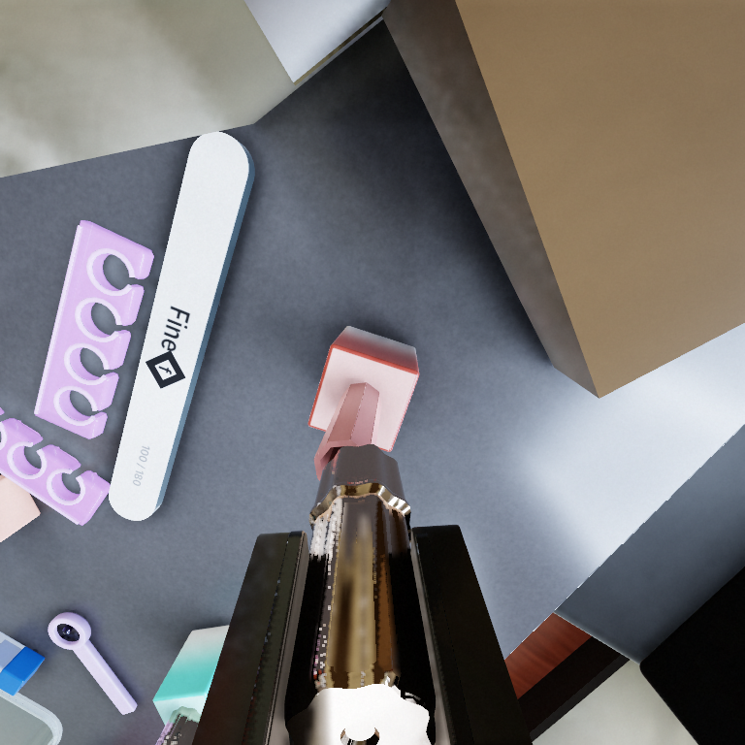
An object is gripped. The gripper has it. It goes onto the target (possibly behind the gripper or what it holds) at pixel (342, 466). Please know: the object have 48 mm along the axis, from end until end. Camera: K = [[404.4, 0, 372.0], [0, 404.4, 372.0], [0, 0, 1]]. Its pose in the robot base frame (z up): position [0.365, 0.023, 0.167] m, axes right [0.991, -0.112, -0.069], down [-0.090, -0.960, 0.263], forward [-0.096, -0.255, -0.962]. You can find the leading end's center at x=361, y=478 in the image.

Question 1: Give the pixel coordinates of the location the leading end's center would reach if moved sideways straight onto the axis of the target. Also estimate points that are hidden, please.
x=340, y=476
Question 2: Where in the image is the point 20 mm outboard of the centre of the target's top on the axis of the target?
x=327, y=521
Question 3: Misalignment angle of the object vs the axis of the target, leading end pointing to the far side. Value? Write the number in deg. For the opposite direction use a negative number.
0
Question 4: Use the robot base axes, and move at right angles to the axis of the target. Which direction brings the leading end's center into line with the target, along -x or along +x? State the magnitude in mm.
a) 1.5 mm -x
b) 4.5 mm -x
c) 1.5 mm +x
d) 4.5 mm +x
b
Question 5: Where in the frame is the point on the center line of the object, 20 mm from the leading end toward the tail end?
x=361, y=544
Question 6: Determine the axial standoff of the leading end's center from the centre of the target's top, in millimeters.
4.5
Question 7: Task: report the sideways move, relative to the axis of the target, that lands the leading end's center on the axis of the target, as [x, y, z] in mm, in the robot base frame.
[-4.5, 0.8, 0.0]
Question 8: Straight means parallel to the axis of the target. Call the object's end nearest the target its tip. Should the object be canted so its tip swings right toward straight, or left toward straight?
Right
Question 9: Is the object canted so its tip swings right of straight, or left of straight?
Left
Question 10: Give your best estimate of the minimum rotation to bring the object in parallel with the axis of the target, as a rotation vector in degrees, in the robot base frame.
[-2, -5, 0]
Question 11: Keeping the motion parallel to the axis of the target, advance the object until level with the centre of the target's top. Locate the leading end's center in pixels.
x=363, y=468
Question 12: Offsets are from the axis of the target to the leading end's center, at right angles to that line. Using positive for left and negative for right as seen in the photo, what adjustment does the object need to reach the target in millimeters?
+4.6 mm
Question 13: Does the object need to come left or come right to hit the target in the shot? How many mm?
Left, 4.6 mm
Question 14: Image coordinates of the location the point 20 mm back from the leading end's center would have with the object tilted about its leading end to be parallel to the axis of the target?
x=350, y=541
